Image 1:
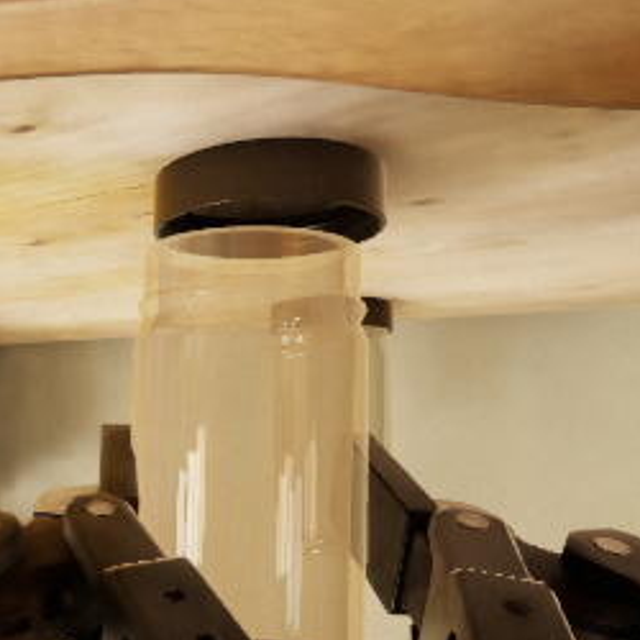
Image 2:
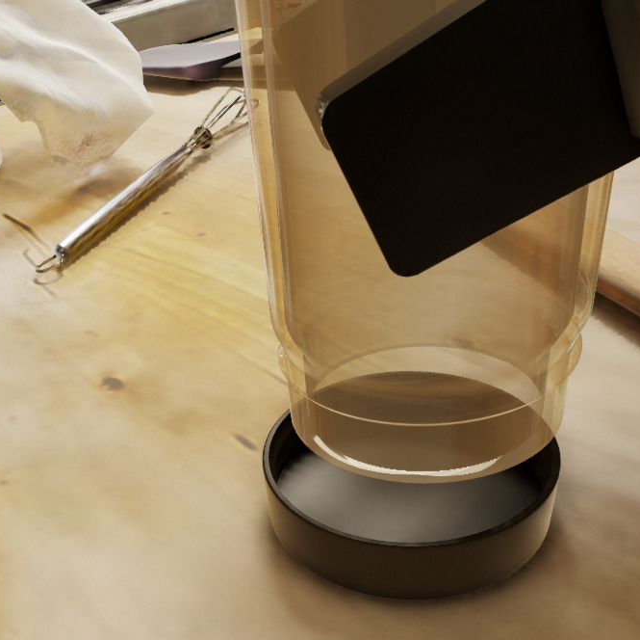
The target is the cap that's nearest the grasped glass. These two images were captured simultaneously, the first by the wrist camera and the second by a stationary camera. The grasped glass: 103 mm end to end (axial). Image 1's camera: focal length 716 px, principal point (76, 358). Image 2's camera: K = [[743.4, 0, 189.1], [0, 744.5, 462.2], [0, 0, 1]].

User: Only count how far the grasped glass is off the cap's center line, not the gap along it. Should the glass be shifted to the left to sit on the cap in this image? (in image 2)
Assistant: Yes
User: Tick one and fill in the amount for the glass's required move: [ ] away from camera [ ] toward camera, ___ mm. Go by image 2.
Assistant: Toward camera, 5 mm
